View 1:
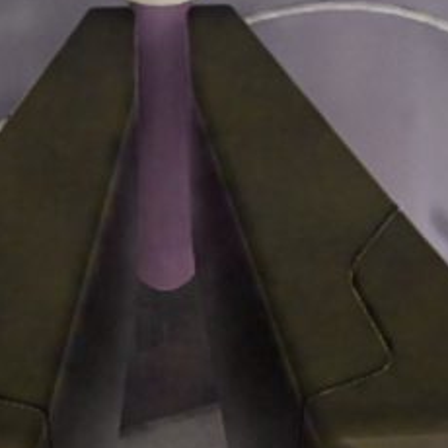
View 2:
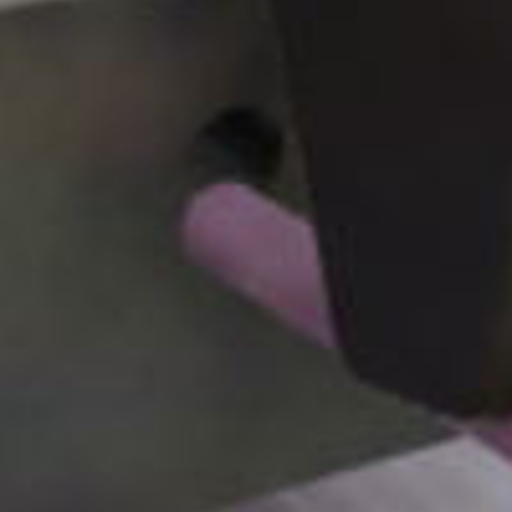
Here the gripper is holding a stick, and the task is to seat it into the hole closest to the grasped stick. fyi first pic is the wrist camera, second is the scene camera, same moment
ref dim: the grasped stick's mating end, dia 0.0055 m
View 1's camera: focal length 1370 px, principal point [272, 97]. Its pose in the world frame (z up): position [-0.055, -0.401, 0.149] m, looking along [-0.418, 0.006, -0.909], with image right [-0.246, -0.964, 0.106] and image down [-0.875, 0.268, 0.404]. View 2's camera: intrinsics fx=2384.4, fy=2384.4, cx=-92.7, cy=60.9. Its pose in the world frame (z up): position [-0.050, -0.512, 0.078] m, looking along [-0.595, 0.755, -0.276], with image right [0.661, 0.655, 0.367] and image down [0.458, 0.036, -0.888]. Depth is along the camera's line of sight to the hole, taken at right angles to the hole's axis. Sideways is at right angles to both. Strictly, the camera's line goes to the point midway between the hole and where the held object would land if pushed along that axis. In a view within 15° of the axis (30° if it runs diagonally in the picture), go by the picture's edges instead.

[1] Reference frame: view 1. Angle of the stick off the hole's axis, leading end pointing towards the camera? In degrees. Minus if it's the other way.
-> -7
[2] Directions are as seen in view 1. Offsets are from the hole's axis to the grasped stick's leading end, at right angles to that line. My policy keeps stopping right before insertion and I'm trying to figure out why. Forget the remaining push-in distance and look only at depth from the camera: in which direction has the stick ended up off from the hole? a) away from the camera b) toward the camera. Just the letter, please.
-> a
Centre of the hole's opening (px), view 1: [124, 330]
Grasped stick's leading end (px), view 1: [165, 277]
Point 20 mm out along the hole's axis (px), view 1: [115, 144]
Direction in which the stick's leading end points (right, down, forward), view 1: [-0.02, 0.86, 0.51]
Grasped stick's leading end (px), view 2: [209, 217]
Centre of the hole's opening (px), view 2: [231, 162]
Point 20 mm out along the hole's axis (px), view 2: [428, 321]
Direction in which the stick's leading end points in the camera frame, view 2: [-0.51, -0.32, 0.80]
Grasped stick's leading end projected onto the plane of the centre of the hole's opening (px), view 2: [170, 184]
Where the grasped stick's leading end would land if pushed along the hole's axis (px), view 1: [167, 315]
